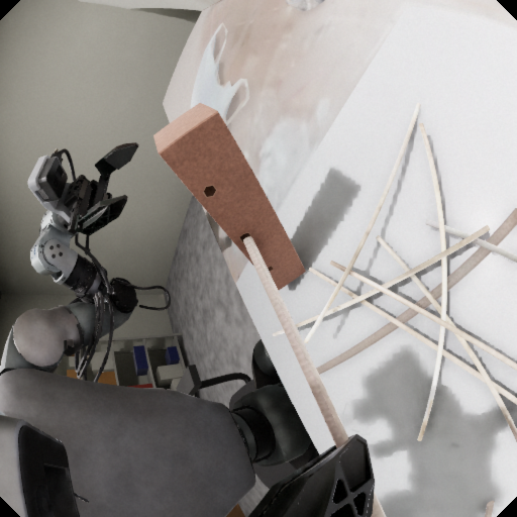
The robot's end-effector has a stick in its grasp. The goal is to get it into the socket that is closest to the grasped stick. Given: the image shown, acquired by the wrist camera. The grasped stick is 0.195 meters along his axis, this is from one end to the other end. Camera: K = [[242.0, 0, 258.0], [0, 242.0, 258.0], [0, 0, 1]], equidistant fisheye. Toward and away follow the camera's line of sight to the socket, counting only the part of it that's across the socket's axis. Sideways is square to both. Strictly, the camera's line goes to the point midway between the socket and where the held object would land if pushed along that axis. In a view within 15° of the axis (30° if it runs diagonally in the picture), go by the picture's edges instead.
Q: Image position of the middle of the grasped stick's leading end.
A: x=248, y=240
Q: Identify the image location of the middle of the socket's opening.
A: x=245, y=237
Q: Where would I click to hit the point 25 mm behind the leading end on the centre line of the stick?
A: x=260, y=266
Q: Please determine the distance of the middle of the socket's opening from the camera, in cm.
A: 16.1 cm
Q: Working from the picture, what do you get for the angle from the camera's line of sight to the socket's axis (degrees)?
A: 45.4°
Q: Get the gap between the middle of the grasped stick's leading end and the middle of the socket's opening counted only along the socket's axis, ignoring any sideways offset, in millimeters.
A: 3.9 mm
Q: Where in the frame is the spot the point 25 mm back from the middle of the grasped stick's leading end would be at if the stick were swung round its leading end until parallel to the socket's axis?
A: x=265, y=266
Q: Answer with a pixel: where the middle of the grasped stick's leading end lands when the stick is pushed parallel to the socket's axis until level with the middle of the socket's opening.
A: x=246, y=237
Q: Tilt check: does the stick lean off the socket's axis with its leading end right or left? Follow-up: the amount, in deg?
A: right, 5.7°
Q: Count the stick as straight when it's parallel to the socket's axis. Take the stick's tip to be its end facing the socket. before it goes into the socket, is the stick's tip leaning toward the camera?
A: no
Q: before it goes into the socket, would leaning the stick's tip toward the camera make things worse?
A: no
